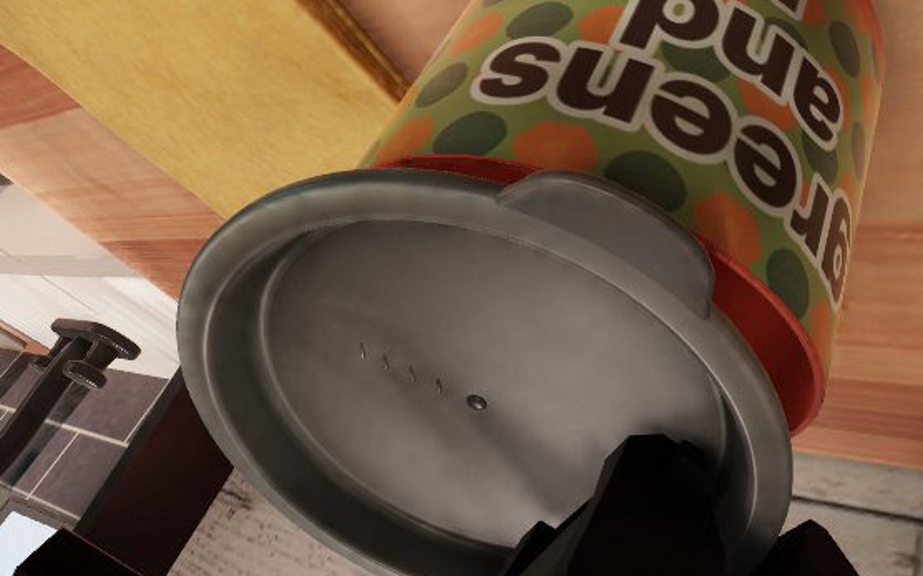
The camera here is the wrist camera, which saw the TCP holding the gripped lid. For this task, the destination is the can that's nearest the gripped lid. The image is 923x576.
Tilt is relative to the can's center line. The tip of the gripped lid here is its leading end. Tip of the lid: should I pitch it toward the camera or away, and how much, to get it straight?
Toward, 21.1°
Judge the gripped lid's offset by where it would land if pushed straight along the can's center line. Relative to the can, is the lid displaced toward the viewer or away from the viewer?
Toward the viewer
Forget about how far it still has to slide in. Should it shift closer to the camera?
No
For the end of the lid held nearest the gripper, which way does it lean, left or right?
right
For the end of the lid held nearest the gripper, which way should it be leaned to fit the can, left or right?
left
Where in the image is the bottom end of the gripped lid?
(485, 407)
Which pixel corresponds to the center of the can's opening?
(559, 337)
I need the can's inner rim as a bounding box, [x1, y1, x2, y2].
[337, 164, 815, 451]
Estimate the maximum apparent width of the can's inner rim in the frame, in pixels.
507 px
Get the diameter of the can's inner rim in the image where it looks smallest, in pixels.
223 px
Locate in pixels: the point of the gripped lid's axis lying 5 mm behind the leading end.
(470, 441)
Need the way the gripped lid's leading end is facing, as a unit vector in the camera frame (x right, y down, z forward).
[0.23, -0.57, 0.79]
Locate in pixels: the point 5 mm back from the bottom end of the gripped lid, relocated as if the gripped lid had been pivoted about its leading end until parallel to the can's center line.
(466, 448)
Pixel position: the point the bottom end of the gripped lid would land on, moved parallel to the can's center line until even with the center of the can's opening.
(529, 312)
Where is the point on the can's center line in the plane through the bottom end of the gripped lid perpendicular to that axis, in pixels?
(519, 431)
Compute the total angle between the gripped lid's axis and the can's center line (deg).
21.1 degrees
